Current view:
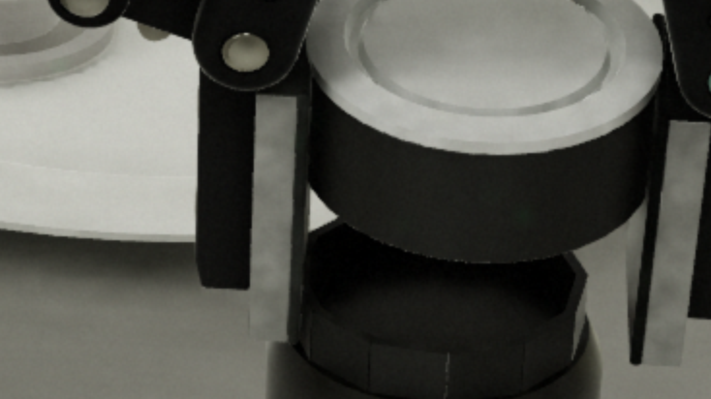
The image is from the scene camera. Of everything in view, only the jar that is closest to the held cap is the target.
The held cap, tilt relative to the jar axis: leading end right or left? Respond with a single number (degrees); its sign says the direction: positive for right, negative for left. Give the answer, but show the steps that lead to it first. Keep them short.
Leading end at (476, 159)
10 mm back along its center line: (481, 88)
If it were straight, that would be at (481, 84)
The difference has a component of 0.4 px right
At about 8.63 px/mm, that's 0.4 / 8.63 = 0.0 mm
Its tail end leans asin(0.0 / 10) = 0° that way
Answer: 0

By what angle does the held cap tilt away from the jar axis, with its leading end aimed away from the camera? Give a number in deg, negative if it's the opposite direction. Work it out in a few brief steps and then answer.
If it were straight, the held cap would be seen about 60° from end-on
It's seen about 55° from end-on
Its tail end leans 60 - 55 = 5° closer to the camera, so its leading end points farther from the camera
Answer: 5

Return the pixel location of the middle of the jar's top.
(439, 272)

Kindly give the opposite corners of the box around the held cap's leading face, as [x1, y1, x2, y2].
[301, 63, 650, 264]

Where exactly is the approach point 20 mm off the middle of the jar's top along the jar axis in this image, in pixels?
(447, 127)

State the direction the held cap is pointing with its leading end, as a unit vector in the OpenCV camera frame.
[-0.04, 0.83, 0.55]

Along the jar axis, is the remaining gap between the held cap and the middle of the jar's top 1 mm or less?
no

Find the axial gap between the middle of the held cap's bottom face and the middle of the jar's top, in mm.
15.9 mm

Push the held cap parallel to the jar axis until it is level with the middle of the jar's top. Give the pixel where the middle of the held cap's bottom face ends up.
(468, 274)
